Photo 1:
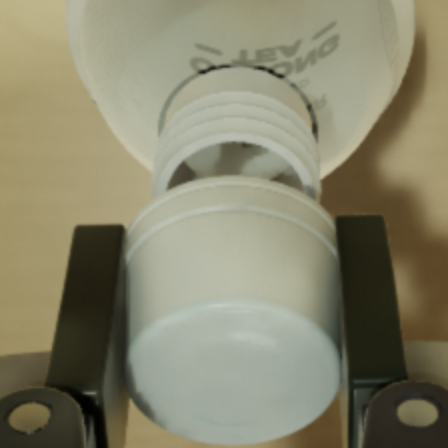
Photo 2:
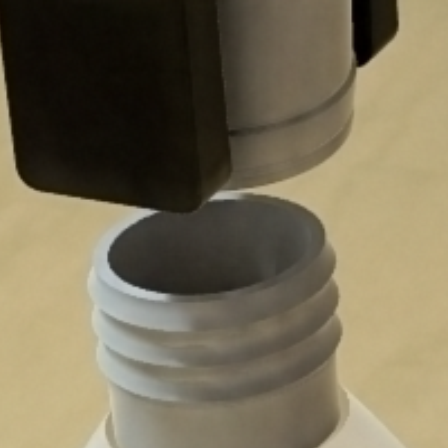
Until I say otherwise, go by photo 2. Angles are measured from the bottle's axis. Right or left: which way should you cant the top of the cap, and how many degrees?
Left, 7 degrees
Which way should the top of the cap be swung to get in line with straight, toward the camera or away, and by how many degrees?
Away from the camera, 4°
